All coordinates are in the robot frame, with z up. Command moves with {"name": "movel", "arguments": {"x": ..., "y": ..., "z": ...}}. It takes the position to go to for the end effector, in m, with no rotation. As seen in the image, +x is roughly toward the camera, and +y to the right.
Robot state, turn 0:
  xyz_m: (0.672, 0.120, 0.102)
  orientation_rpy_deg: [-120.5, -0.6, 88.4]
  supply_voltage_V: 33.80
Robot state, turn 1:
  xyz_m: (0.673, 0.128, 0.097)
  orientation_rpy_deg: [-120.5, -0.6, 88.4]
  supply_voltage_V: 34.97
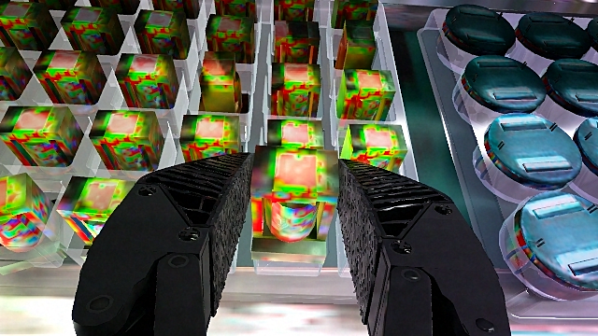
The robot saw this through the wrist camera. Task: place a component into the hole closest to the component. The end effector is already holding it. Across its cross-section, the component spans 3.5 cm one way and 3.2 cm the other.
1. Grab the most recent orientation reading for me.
[-120.5, -0.6, 88.4]

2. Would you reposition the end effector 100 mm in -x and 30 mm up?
{"name": "movel", "arguments": {"x": 0.573, "y": 0.128, "z": 0.127}}

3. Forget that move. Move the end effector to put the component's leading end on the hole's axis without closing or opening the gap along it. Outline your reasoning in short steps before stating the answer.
Now at (0.673, 0.128, 0.097)
Move by (-0.015, 0.001, 0.000)
x: 0.673 - 0.015 = 0.658
y: 0.128 + 0.001 = 0.129
z: 0.097 + 0.000 = 0.097
Answer: {"name": "movel", "arguments": {"x": 0.658, "y": 0.129, "z": 0.097}}

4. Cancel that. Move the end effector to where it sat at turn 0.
{"name": "movel", "arguments": {"x": 0.672, "y": 0.120, "z": 0.102}}
